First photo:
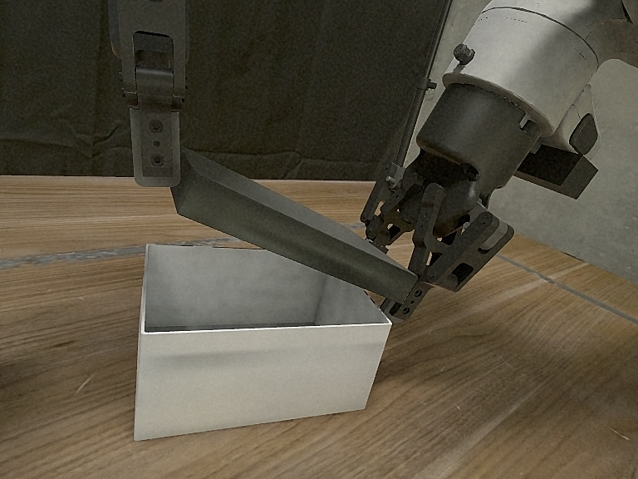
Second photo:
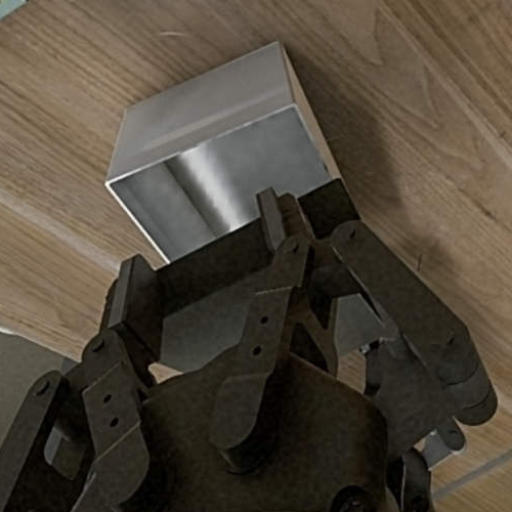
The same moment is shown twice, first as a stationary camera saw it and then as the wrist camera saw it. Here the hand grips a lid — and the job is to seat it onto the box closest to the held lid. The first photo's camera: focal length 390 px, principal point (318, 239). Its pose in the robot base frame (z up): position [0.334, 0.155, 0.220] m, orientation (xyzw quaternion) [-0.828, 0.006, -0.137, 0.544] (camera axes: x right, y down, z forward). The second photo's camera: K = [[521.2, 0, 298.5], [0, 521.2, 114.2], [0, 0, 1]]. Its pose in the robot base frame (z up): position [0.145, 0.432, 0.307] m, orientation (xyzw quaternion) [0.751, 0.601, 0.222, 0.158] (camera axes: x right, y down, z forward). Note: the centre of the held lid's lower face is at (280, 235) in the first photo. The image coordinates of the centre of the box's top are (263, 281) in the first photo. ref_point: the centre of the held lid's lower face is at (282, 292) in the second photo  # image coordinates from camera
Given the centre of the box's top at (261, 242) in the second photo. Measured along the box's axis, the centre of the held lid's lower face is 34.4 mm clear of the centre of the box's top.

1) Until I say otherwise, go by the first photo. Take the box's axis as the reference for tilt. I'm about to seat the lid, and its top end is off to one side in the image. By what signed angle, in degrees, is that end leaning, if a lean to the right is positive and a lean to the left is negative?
16°
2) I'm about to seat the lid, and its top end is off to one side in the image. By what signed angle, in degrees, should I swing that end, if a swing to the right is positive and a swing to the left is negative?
-16°
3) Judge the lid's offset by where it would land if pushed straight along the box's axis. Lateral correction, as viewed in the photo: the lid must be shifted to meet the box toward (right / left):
Left
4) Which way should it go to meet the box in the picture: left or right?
Left
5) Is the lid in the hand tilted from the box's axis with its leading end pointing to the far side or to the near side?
Near side
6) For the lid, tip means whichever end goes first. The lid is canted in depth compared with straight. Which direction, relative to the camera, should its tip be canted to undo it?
Away from the camera
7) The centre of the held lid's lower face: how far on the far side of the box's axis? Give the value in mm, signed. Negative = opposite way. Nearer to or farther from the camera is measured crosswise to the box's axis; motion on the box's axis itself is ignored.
8
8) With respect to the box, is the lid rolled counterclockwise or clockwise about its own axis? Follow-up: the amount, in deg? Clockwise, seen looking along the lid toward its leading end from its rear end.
Counterclockwise, 1 degree
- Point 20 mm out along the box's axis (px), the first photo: (268, 257)
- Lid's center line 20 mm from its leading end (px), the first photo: (293, 210)
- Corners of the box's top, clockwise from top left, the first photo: (145, 243), (333, 251), (393, 324), (140, 334)
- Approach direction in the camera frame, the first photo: [-0.22, 0.90, 0.37]
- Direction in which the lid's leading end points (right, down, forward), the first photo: [-0.47, 0.87, 0.13]
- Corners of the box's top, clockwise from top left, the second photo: (103, 183), (297, 100), (385, 288), (234, 347)
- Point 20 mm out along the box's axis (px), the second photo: (264, 267)
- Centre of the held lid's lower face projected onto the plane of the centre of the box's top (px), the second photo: (275, 246)
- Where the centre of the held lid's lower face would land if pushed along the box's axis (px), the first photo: (272, 277)
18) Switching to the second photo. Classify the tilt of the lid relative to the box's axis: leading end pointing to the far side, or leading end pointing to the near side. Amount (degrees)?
Near side, 17 degrees
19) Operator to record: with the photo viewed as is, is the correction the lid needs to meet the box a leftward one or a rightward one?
Leftward
